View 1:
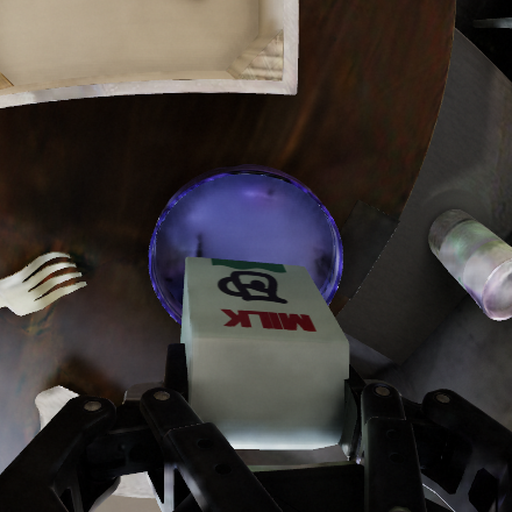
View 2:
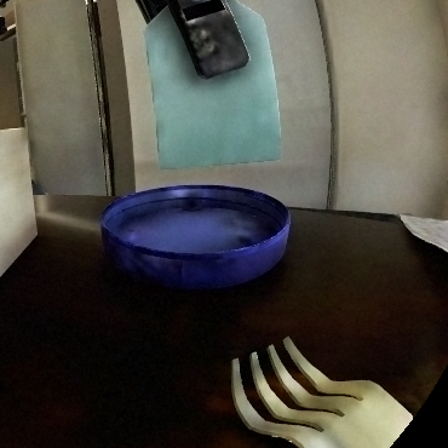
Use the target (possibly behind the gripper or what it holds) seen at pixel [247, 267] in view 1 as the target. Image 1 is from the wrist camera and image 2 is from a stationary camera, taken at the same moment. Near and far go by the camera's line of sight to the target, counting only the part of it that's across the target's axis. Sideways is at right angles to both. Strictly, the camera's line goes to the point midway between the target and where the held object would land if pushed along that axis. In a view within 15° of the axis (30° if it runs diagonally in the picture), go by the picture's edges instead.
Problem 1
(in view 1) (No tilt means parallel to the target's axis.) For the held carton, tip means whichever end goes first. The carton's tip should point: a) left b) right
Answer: b
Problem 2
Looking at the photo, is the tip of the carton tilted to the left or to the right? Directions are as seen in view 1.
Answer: To the left.
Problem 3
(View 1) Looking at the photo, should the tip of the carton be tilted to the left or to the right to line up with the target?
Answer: To the right.
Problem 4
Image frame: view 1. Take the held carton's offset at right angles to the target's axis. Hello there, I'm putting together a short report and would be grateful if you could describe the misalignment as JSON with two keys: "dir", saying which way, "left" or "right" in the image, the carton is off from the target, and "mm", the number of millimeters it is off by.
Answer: {"dir": "left", "mm": 5.5}
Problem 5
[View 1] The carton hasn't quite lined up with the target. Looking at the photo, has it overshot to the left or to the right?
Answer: It has overshot to the left.
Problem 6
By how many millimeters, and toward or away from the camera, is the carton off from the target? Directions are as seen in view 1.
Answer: 7.3 mm away from the camera.
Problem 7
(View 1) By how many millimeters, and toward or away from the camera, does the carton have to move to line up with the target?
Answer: 7.3 mm toward the camera.
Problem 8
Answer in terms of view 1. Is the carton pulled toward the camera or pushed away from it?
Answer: pushed
